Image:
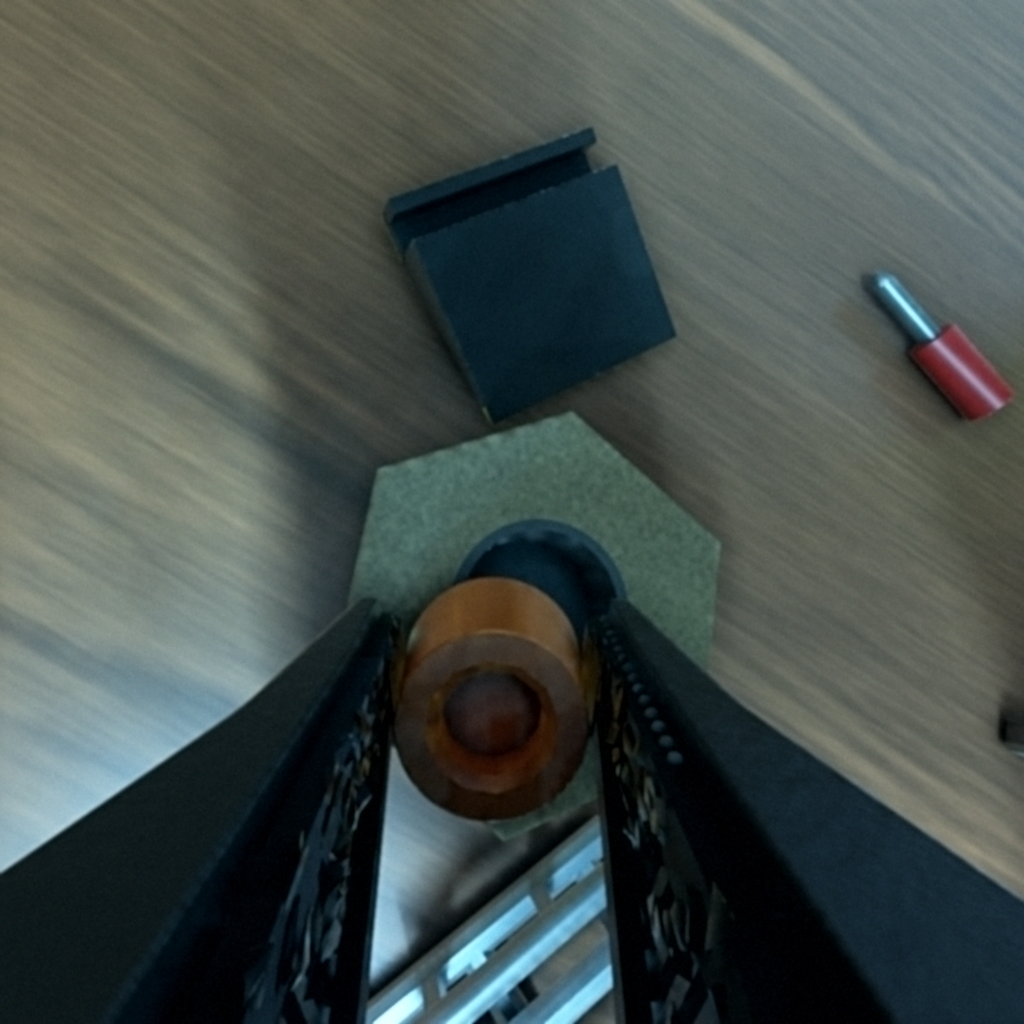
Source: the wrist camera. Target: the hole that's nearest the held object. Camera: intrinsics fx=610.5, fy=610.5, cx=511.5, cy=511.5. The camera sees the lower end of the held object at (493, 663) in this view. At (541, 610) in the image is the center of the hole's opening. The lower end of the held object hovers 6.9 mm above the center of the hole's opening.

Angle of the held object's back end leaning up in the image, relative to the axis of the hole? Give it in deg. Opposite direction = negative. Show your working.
Leading end at (493, 663)
20 mm back along its center line: (492, 704)
If it were straight, that would be at (516, 671)
The difference has a component of 33.3 px down in the image
At about 7.36 px/mm, that's 33.3 / 7.36 = 4.5 mm
Its back end leans asin(4.5 / 20) = 13° that way, so its leading end points up in the image
Answer: -13

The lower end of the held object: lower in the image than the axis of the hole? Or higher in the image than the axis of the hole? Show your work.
Leading end at (493, 663), hole at (541, 610)
Gap along the axis ≈ 6.9 mm
Pushed straight in, it lands at (486, 661)
Its miss has a component of 50.6 px down in the image
Scale that way ≈ 5.46 px/mm
Offset = 50.6 / 5.46 = 9.3 mm
Answer: lower

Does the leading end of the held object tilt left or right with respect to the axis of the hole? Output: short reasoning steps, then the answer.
Leading end at (493, 663)
20 mm back along its center line: (492, 704)
If it were straight, that would be at (516, 671)
The difference has a component of 23.2 px left
At about 6.99 px/mm, that's 23.2 / 6.99 = 3.3 mm
Its back end leans asin(3.3 / 20) = 9° that way, so its leading end points right
Answer: right

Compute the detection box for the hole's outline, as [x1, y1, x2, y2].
[460, 530, 618, 694]

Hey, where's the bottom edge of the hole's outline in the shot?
(542, 695)

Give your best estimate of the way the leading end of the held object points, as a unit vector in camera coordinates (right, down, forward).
[-0.03, -0.04, 1.00]

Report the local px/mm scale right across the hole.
5.1
